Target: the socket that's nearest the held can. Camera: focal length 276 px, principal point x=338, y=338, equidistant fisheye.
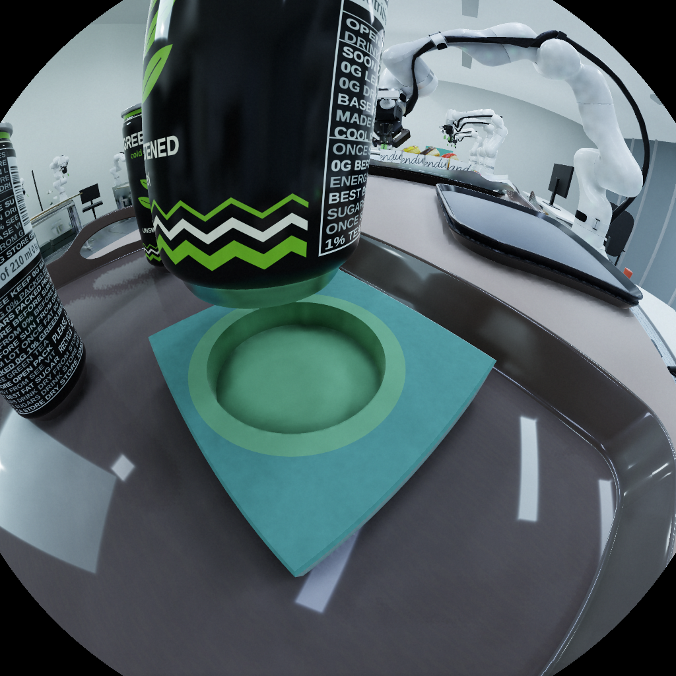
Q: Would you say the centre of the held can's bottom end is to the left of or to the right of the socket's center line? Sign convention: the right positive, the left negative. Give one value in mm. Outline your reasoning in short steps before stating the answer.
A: Leading end at x=260, y=265, socket at x=294, y=353
Gap along the axis ≈ 24.0 mm
Pushed straight in, it lands at x=269, y=331
Its miss has a component of 22.9 px to the left
Scale that way ≈ 3.15 px/mm
Offset = 22.9 / 3.15 = 7.3 mm
Answer: -7.3
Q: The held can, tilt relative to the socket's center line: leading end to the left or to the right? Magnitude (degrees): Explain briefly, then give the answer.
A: Leading end at x=260, y=265
50 mm back along its center line: x=260, y=79
If it were straight, that would be at x=251, y=80
The difference has a component of 9.2 px to the right
At about 4.42 px/mm, that's 9.2 / 4.42 = 2.1 mm
Its tail end leans asin(2.1 / 50) = 2° that way, so its leading end points to the left
Answer: Left, 2°
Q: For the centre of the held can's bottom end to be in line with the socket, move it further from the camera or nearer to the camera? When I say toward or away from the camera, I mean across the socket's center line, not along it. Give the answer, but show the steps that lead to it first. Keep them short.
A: Leading end at x=260, y=265, socket at x=294, y=353
Gap along the axis ≈ 24.0 mm
Pushed straight in, it lands at x=269, y=331
Its miss has a component of 24.7 px further from the camera
Scale that way ≈ 2.11 px/mm
Offset = 24.7 / 2.11 = 11.7 mm
Answer: Nearer
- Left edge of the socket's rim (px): x=207, y=363
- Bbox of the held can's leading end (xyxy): [184, 238, 337, 310]
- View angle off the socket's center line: 46°
